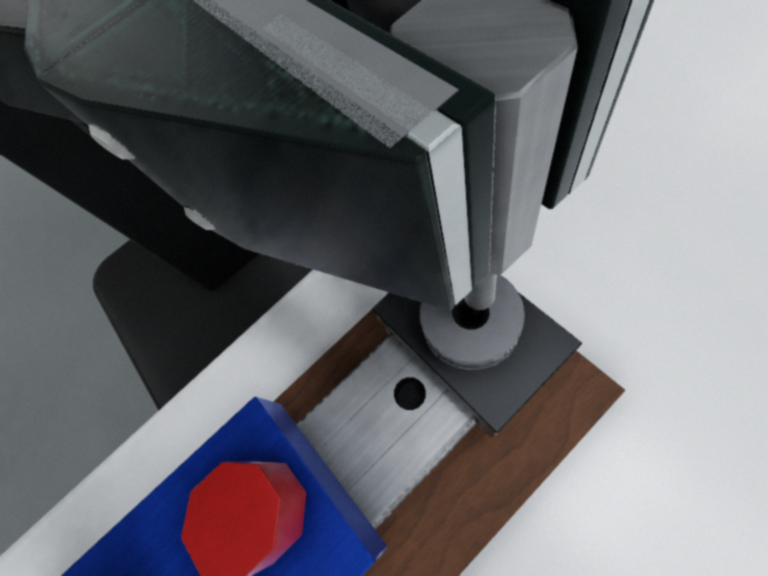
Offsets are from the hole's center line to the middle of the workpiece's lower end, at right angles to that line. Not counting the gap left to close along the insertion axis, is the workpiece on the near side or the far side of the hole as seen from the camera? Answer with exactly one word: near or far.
near
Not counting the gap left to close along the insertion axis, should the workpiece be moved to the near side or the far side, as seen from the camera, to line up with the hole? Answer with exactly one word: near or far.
far
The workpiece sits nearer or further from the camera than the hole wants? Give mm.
Nearer, 1.2 mm.
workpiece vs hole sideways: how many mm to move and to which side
1.7 mm, left
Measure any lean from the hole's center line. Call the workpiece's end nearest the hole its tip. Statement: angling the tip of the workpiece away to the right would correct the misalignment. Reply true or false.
false
